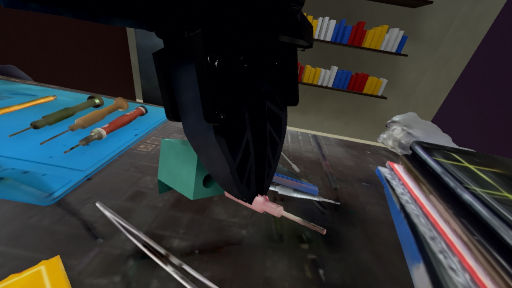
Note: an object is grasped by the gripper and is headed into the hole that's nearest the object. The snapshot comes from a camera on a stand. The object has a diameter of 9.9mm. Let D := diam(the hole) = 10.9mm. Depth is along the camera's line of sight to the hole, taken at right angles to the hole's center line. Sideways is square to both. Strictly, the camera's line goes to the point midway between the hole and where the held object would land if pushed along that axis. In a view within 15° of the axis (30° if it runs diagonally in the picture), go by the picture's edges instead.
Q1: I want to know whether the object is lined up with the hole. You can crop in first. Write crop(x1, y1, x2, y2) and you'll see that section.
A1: crop(180, 140, 280, 240)
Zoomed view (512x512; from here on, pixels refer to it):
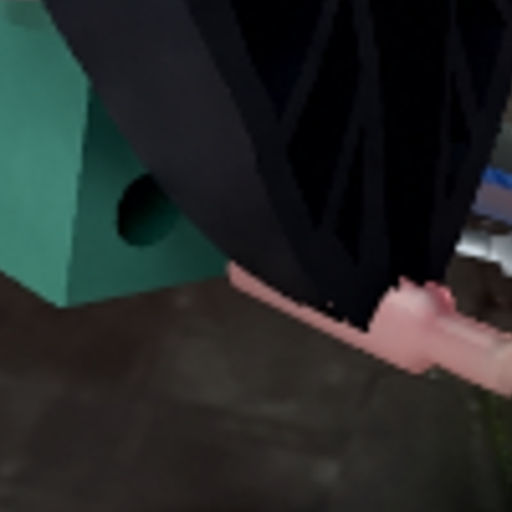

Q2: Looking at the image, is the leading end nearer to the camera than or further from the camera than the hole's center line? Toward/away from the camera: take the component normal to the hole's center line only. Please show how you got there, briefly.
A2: Leading end at [257, 254], hole at [149, 209]
Gap along the axis ≈ 17.3 mm
Pushed straight in, it lands at [178, 218]
Its miss has a component of 29.6 px further from the camera
Scale that way ≈ 5.41 px/mm
Offset = 29.6 / 5.41 = 5.5 mm
Answer: further

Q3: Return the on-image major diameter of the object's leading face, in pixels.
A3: 78

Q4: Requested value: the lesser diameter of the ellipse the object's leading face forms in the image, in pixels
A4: 51

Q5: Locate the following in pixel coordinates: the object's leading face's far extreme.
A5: [279, 264]

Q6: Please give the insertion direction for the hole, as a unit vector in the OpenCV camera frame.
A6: [-0.74, -0.15, 0.65]

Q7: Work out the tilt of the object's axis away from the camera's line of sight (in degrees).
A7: 48

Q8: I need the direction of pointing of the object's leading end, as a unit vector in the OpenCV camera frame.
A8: [-0.76, -0.15, 0.63]
